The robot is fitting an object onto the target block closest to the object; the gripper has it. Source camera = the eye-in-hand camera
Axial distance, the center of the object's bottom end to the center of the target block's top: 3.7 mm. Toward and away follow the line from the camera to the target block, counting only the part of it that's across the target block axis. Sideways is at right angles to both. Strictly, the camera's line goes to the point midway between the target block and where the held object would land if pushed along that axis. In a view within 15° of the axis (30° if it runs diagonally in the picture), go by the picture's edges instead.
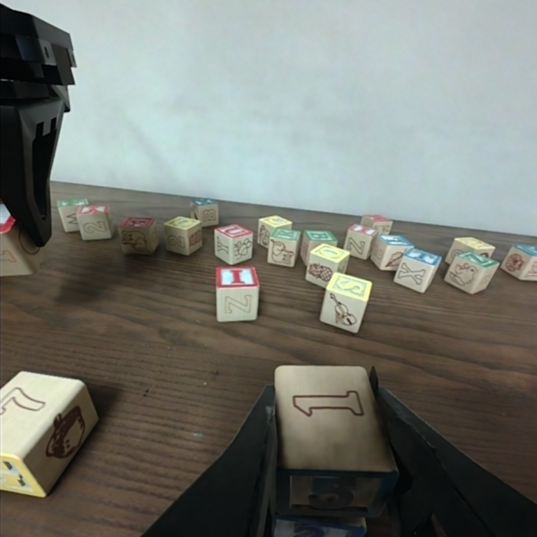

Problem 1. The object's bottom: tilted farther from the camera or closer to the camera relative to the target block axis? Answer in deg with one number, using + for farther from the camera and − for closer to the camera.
5.1
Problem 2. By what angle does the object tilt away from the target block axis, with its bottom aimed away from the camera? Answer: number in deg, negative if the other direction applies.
5.1
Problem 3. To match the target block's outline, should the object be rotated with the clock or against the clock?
with
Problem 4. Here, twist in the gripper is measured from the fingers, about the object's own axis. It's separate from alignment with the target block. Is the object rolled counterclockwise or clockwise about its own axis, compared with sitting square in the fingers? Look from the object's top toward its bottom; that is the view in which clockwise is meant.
counterclockwise
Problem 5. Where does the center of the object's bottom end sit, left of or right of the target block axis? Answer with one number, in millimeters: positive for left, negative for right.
-1
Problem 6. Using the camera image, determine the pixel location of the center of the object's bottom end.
(320, 459)
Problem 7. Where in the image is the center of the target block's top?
(316, 464)
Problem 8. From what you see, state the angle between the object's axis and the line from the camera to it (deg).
23.8
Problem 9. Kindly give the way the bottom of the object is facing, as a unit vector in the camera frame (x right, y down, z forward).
[0.04, 0.85, 0.52]
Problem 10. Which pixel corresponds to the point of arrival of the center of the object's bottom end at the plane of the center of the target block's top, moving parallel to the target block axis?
(318, 464)
